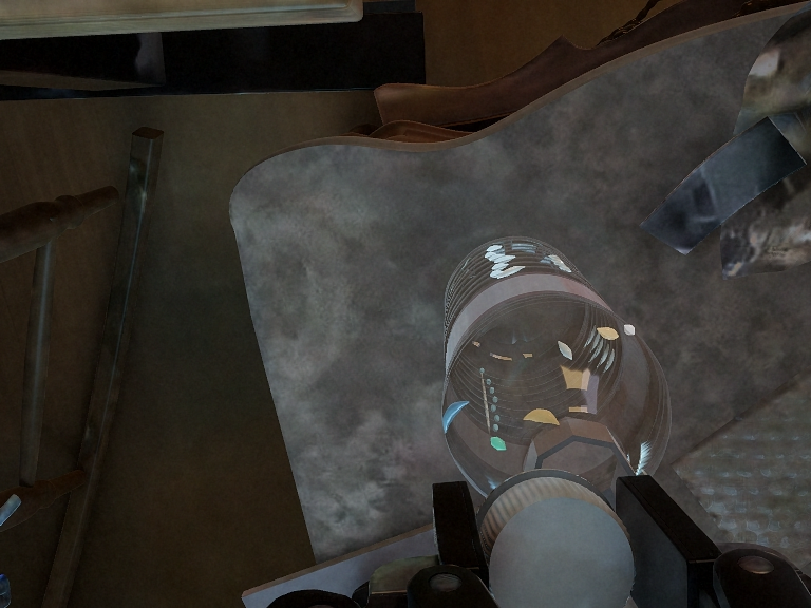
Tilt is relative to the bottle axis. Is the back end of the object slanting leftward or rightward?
It slants rightward.
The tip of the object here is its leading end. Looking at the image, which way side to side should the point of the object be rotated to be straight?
Right
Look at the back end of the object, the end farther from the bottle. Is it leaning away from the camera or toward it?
Toward it
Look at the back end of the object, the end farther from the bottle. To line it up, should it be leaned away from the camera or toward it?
Away
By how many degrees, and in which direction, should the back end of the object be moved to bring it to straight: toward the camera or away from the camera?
10°, away from the camera
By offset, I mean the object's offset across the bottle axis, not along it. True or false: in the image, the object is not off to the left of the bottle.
False
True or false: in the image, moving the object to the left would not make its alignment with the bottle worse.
False
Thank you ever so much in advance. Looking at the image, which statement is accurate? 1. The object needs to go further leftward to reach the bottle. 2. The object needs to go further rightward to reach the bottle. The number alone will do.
2
